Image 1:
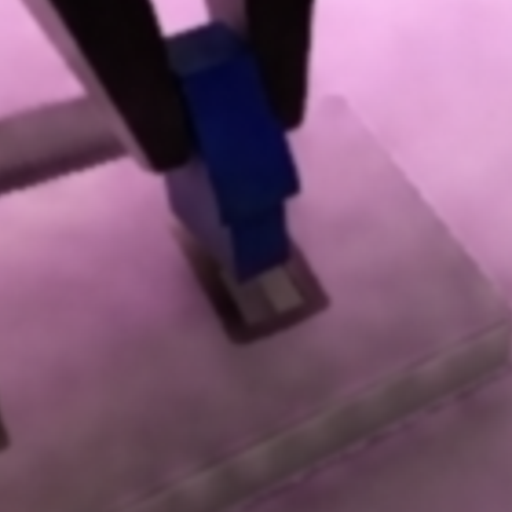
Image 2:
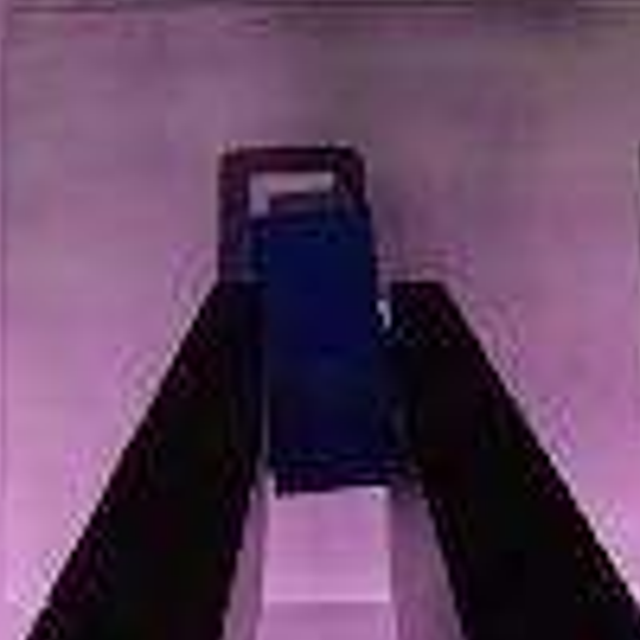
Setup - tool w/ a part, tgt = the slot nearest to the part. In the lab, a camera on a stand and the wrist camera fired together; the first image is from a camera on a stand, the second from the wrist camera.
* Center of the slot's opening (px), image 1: x=246, y=259
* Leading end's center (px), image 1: x=228, y=234
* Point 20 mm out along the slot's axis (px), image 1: x=242, y=136
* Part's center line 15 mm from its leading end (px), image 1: x=213, y=129
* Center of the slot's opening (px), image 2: x=293, y=291
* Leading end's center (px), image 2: x=320, y=299
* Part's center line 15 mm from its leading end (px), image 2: x=326, y=367
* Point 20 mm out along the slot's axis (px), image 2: x=290, y=337
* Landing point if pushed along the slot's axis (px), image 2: x=319, y=287
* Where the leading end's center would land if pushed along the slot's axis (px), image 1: x=230, y=268
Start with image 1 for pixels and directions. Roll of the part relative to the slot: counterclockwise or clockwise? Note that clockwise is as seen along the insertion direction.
Counterclockwise
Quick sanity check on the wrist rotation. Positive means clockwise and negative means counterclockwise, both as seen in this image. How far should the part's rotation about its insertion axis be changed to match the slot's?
6°
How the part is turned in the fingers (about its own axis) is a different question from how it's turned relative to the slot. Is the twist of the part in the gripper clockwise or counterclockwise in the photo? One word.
counterclockwise
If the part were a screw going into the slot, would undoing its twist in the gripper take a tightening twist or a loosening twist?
It would take a tightening twist of 7 degrees.
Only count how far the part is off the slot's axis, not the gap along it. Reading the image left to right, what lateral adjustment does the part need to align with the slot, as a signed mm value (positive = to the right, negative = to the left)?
+2.0 mm
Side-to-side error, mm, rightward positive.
-2.0 mm
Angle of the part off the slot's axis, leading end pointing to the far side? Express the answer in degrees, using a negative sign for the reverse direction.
-8
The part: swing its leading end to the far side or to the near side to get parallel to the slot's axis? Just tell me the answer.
Far side
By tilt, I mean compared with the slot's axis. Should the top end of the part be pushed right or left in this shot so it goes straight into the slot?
Right.
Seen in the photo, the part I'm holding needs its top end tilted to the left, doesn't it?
No
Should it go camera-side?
No.
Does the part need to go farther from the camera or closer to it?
Farther from the camera, by 1.1 mm.
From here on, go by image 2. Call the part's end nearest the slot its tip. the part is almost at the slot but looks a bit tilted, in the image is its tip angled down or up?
its tip is angled up.
